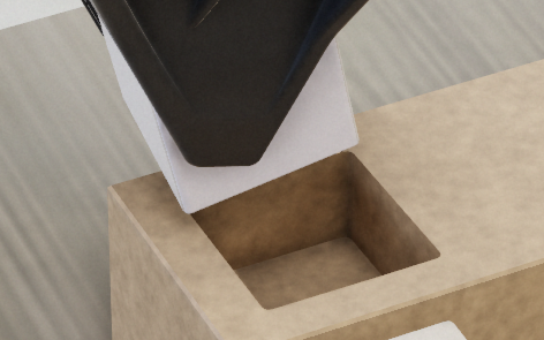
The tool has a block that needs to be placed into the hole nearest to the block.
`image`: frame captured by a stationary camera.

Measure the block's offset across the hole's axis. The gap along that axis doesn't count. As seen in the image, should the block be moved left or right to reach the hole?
Right

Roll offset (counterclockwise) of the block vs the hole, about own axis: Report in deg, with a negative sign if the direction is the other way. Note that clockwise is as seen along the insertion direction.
-6

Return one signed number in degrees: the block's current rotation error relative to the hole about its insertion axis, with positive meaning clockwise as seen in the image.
6

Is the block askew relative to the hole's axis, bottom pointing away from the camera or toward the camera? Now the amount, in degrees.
away, 11 degrees

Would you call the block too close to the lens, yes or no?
No

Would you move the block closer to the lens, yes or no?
Yes

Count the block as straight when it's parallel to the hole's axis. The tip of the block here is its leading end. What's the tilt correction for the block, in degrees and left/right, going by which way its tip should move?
10° left

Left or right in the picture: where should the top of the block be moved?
Right

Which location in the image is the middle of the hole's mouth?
(310, 227)

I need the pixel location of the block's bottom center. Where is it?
(239, 119)

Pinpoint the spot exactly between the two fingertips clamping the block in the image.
(178, 103)

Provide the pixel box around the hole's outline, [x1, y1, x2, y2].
[179, 148, 443, 312]

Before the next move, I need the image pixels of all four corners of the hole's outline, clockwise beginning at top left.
(179, 200), (352, 148), (443, 256), (264, 312)

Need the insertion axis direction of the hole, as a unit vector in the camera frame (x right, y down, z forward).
[-0.01, 0.78, 0.63]

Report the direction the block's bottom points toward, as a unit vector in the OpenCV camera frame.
[0.17, 0.63, 0.76]

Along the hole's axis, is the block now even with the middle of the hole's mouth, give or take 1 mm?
no

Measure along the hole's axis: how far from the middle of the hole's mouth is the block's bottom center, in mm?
8 mm

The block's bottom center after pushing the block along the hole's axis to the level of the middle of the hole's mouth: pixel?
(239, 161)
